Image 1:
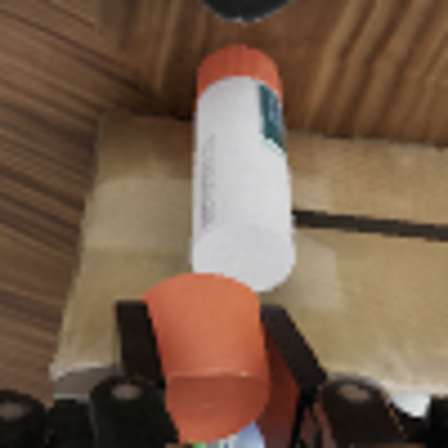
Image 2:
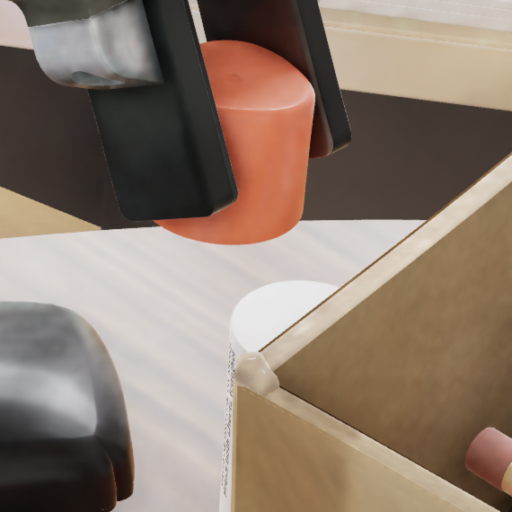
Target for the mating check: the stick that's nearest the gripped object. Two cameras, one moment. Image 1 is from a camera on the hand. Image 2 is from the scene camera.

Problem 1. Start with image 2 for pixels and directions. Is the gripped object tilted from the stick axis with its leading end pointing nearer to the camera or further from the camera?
Nearer
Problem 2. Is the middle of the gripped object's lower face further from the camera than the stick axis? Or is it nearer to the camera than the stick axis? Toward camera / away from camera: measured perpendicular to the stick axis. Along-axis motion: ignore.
Nearer
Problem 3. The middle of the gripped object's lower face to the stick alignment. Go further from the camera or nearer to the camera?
Further
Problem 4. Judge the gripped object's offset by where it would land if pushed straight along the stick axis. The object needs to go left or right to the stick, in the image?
Right
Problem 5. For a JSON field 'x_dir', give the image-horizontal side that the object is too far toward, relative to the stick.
left
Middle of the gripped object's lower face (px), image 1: (197, 314)
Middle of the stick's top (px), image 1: (243, 260)
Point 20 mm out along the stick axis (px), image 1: (243, 323)
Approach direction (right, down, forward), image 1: [0.13, -0.77, 0.63]
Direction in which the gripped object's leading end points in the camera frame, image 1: [0.03, -0.76, 0.65]
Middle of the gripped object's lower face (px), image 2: (220, 203)
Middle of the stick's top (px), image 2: (305, 325)
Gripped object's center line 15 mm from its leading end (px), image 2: (228, 126)
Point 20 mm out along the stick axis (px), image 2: (312, 233)
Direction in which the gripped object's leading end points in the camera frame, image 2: [-0.06, 0.87, 0.49]
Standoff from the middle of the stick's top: 2.8 cm
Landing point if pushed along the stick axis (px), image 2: (214, 330)
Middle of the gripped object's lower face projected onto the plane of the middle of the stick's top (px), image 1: (201, 225)
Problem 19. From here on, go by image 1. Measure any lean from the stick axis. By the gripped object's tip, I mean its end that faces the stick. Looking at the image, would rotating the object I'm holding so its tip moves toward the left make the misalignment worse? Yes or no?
Yes
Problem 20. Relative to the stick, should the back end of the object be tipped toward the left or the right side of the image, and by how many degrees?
Toward the left side, 6 degrees
